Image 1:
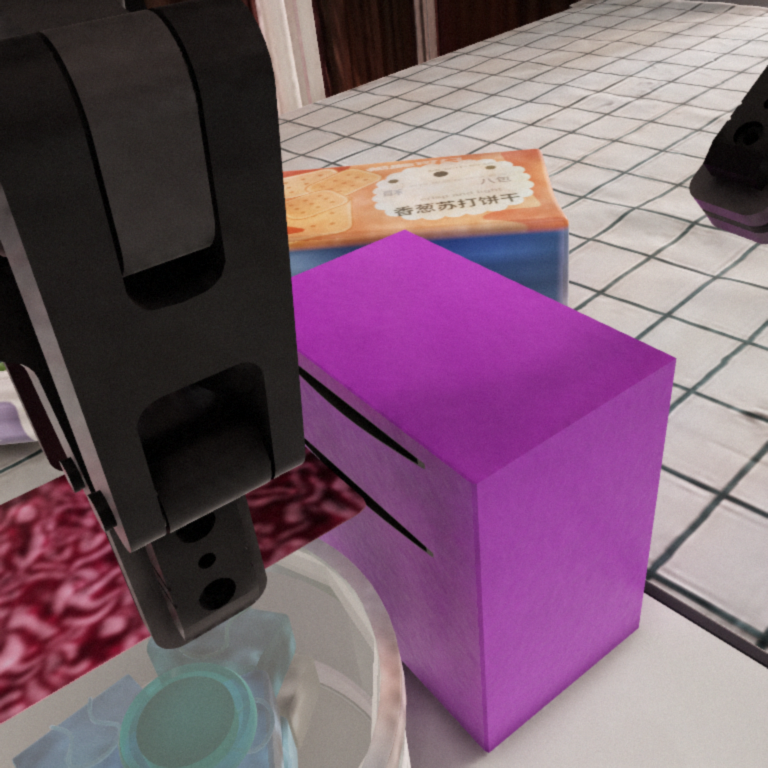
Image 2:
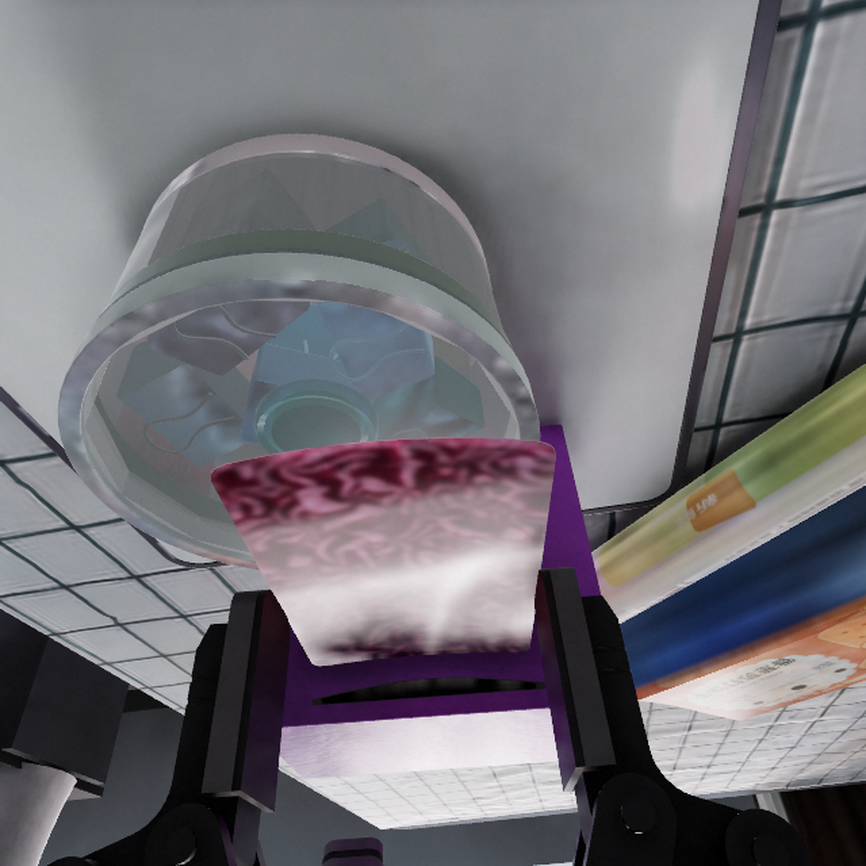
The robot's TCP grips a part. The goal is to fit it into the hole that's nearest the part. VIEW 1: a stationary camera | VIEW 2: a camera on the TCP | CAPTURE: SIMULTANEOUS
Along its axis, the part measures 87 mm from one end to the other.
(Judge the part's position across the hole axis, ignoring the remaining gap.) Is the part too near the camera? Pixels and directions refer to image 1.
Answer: No
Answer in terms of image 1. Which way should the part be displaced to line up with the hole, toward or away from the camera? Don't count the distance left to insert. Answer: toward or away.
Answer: toward
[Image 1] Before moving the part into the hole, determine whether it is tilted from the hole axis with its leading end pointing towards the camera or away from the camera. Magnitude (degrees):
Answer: 1° towards
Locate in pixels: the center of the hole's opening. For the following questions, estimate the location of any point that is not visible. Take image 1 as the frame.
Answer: (341, 406)
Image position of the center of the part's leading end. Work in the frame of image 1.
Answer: (303, 442)
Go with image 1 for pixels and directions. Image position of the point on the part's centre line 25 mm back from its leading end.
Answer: (206, 495)
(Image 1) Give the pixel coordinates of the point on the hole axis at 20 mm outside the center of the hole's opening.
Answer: (268, 444)
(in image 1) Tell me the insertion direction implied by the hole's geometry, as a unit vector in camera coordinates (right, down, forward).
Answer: [0.80, -0.42, 0.43]
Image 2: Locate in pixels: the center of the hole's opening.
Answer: (428, 687)
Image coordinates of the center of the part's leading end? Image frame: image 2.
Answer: (421, 657)
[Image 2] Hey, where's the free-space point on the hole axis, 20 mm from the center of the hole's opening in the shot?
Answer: (421, 661)
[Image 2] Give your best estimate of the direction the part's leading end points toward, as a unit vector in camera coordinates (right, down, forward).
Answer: [0.06, 0.65, 0.76]
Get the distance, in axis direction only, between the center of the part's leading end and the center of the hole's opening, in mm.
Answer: 12
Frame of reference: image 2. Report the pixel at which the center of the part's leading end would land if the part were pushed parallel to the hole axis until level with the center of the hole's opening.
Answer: (425, 672)
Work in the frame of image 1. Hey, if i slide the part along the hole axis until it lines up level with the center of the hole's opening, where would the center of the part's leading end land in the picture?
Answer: (345, 420)
